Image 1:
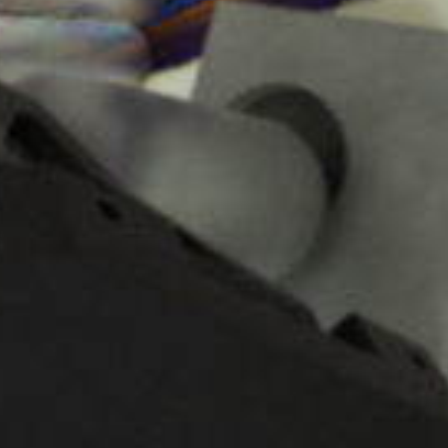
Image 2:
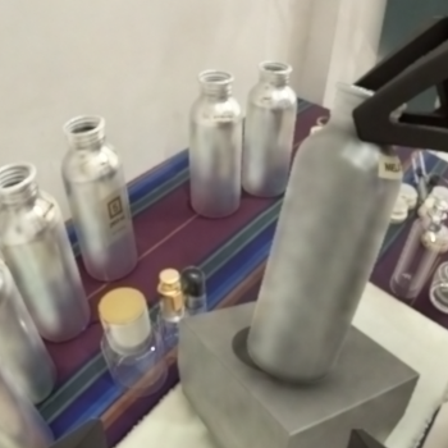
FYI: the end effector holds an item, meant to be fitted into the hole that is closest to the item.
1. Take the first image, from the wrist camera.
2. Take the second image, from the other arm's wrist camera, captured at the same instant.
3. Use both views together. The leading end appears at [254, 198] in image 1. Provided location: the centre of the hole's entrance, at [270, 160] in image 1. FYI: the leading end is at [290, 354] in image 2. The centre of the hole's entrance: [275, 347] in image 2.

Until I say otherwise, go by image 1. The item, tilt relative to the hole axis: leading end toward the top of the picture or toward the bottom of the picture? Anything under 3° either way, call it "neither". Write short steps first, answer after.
Leading end at [254, 198]
50 mm back along its center line: [181, 195]
If it were straight, that would be at [176, 178]
The difference has a component of 15.3 px toward the bottom of the picture
At about 3.54 px/mm, that's 15.3 / 3.54 = 4.3 mm
Its rear end leans asin(4.3 / 50) = 5° that way, so its leading end points toward the top of the picture
Answer: Up

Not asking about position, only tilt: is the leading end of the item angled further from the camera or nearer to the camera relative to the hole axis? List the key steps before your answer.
If it were straight, the item would be seen about 27° from end-on
It's seen about 24° from end-on
Its rear end leans 27 - 24 = 3° nearer to the camera, so its leading end points further from the camera
Answer: Further
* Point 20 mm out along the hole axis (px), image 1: [243, 150]
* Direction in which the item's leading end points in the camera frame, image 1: [0.50, 0.15, 0.85]
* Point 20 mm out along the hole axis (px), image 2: [280, 319]
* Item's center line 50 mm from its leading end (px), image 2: [315, 280]
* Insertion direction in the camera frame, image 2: [-0.11, 0.86, 0.50]
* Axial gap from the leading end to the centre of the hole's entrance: 4.3 mm
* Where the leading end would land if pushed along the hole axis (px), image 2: [289, 359]
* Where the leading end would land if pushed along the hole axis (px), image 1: [259, 199]

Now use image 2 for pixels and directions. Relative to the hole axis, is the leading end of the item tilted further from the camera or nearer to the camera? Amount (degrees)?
Further, 1°

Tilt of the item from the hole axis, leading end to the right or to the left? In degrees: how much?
Left, 6°

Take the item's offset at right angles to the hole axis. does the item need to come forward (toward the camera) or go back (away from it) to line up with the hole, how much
back, 10.0 mm
